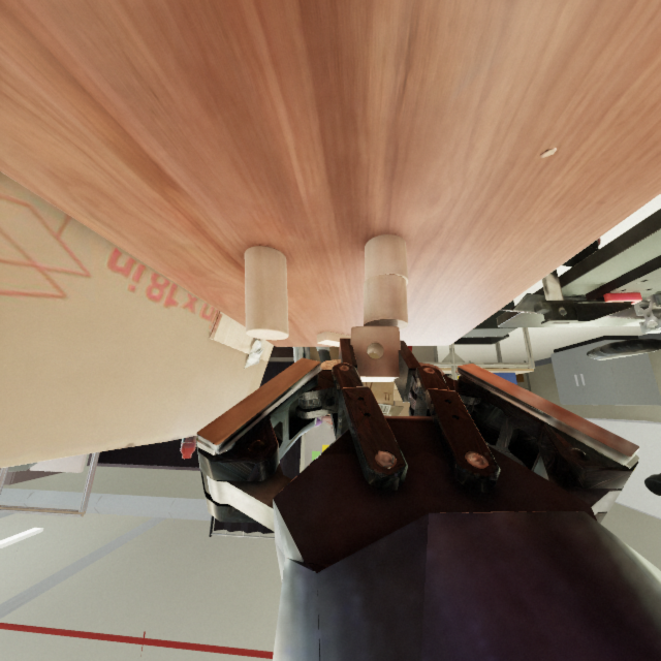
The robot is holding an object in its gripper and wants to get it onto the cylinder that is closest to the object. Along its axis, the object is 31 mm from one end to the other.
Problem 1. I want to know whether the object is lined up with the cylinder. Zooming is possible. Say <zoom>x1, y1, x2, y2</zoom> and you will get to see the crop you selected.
<zoom>300, 290, 430, 420</zoom>
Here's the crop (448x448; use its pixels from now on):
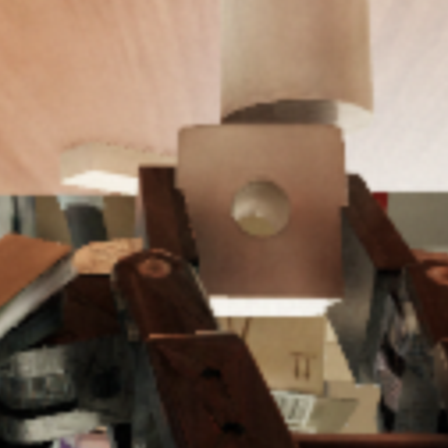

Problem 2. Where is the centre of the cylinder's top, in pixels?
(296, 123)

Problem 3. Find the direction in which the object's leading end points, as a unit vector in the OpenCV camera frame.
[0.03, -0.96, 0.28]

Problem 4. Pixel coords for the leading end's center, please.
(254, 145)

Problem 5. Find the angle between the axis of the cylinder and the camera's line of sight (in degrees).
74°

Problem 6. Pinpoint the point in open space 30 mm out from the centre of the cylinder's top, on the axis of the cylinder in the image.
(302, 283)

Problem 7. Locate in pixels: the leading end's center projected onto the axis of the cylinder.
(297, 144)

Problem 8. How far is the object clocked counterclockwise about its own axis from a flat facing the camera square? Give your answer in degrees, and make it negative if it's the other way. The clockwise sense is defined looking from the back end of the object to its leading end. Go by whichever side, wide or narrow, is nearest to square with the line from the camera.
-4

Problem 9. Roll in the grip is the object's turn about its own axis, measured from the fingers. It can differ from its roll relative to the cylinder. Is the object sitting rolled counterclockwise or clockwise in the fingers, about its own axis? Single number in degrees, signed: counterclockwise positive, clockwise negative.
+7

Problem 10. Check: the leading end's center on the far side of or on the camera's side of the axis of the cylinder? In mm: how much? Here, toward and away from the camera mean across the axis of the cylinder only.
Unclear from this view: somewhere between 4.0 mm to the camera's side and 6.0 mm to the far side. I'd look again from closer, or from another side.

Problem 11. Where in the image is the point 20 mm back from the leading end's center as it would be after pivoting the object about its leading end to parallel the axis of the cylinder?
(257, 251)

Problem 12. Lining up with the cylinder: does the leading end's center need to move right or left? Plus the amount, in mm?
Right, 7.9 mm

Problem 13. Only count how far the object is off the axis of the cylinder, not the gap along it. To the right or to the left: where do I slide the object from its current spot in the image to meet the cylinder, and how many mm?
To the right, 7.9 mm

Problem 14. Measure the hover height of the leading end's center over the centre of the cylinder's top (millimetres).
4.1 mm

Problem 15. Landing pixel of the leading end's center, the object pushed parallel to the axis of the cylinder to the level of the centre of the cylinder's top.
(254, 125)
